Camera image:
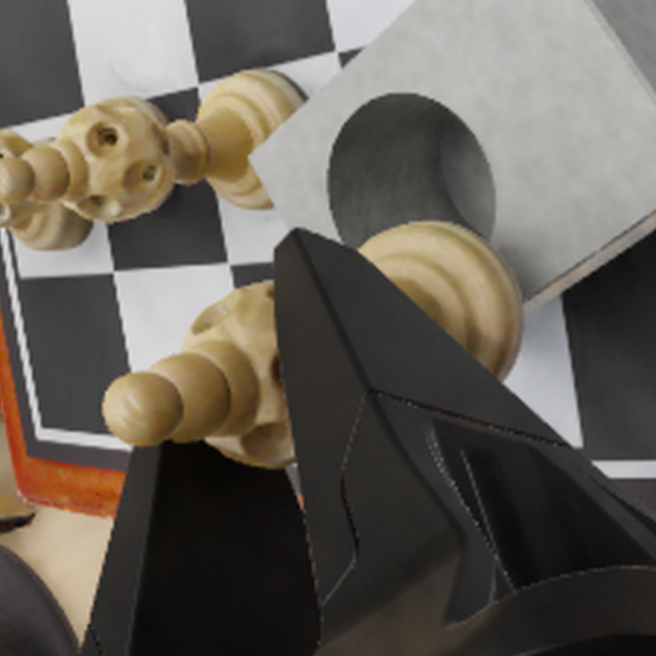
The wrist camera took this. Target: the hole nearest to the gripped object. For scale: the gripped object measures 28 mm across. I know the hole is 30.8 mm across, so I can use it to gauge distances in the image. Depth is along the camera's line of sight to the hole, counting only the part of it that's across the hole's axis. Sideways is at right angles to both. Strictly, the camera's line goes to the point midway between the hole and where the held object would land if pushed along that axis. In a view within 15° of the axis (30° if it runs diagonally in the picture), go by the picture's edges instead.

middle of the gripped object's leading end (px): (442, 313)
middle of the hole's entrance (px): (407, 194)
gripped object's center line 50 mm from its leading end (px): (229, 391)
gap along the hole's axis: 3.7 mm
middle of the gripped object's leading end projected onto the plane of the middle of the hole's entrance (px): (456, 307)
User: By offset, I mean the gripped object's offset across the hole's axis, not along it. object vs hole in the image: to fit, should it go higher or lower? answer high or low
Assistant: high
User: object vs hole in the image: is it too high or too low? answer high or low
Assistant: low
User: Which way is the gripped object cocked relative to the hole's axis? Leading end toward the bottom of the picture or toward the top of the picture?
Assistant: down
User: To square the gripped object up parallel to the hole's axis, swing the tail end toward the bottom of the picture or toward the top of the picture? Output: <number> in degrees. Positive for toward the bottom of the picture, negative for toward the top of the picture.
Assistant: 2
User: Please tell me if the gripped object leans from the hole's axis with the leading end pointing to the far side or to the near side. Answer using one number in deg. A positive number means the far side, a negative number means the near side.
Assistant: 8
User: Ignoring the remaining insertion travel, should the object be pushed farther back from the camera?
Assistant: Yes.
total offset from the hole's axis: 18.4 mm
